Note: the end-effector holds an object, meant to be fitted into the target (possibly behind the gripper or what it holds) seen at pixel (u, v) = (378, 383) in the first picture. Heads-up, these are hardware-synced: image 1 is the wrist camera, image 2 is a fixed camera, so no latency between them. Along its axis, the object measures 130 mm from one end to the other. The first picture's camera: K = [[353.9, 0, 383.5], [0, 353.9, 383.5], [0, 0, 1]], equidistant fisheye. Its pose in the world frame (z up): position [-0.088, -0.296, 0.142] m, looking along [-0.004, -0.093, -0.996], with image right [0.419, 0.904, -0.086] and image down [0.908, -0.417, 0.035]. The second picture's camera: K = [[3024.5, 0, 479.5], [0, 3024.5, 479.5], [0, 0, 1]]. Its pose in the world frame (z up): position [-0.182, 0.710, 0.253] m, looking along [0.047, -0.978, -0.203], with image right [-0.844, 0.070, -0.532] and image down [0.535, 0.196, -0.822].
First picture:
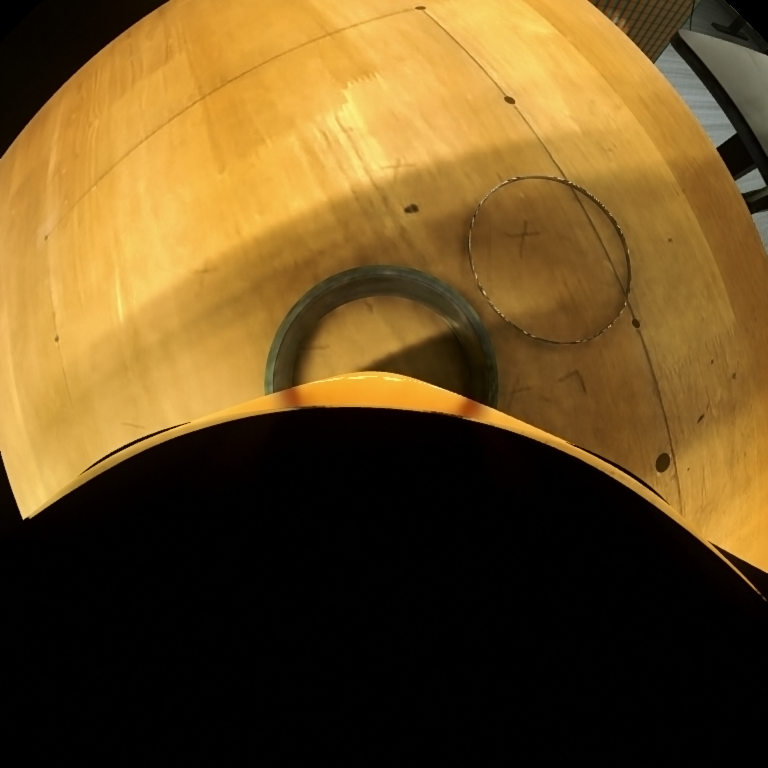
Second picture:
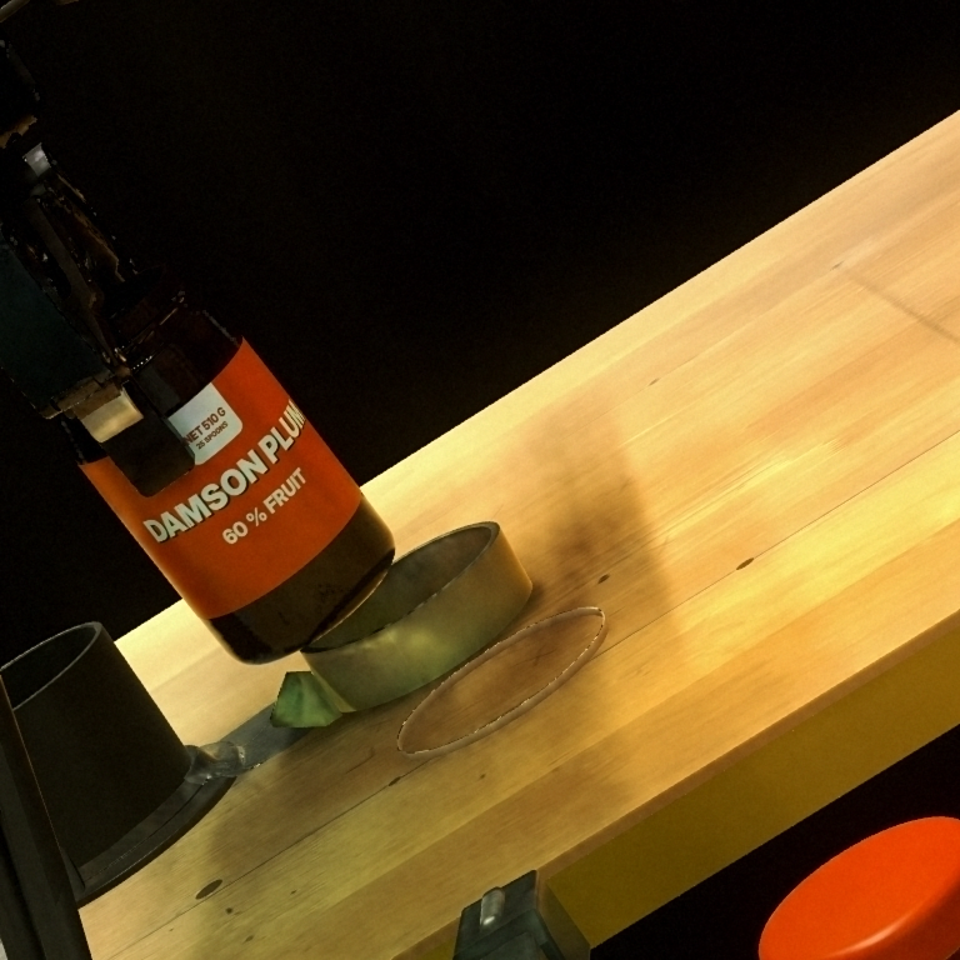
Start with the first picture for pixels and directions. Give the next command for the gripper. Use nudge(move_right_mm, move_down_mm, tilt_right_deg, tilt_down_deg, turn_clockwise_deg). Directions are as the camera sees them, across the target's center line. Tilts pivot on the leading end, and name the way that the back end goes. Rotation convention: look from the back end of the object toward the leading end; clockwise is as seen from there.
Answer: nudge(1.3, -31.6, -6, -1, 0)
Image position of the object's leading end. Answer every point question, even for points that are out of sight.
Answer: (372,480)
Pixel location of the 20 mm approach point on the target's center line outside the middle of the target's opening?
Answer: (370,386)
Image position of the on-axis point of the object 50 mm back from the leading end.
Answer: (369,560)
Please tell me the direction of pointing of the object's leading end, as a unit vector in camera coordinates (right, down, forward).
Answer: [-0.02, -0.05, 1.00]
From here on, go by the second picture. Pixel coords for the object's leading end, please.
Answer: (321,607)
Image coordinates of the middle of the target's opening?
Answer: (400,588)
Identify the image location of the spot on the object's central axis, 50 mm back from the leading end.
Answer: (236,497)
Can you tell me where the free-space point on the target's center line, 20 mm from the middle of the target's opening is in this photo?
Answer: (369,541)
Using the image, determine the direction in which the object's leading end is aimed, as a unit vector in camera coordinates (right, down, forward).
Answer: [0.57, 0.77, 0.28]
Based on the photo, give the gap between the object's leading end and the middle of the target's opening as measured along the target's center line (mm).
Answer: 6.2 mm
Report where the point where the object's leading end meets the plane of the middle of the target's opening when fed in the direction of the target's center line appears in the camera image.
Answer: (330,621)
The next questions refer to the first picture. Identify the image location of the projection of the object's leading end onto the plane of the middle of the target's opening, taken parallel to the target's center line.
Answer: (374,475)
